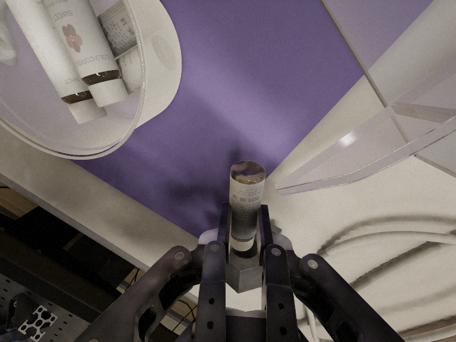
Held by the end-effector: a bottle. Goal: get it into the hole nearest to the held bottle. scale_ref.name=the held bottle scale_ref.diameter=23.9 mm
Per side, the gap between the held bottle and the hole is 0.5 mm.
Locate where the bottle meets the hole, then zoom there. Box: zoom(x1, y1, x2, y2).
zoom(150, 130, 300, 280)
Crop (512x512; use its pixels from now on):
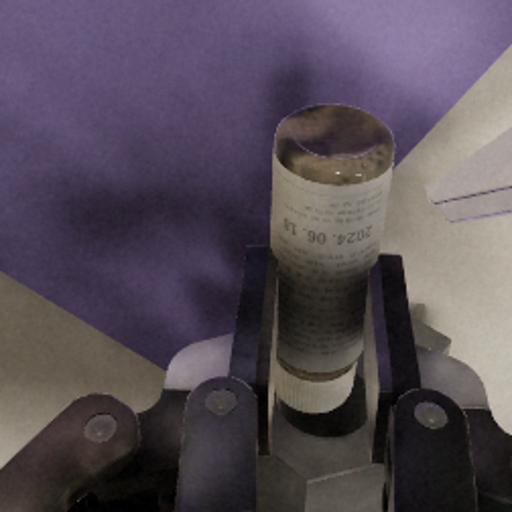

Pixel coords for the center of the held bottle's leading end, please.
(311, 378)

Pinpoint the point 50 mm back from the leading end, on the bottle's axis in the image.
(325, 236)

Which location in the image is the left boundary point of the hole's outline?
(276, 391)

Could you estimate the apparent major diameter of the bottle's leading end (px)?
82 px

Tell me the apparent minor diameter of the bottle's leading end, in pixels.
68 px

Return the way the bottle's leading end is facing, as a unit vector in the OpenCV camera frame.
[-0.02, 0.82, 0.58]

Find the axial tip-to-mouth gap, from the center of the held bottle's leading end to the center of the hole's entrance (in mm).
3.8 mm

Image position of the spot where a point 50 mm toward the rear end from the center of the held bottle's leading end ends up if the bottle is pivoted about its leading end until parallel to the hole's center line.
(325, 219)

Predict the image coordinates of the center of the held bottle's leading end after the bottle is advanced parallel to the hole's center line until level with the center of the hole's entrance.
(311, 389)

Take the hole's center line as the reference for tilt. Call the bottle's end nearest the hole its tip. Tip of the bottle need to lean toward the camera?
Yes

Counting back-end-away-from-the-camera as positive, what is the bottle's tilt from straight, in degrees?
-7 degrees

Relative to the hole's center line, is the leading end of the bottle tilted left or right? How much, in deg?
0 degrees

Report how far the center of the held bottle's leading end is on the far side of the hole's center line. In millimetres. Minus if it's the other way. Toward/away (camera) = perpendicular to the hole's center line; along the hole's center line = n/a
+2.0

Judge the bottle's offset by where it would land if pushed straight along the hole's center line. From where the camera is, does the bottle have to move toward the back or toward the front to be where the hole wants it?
front

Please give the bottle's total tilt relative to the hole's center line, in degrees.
7 degrees
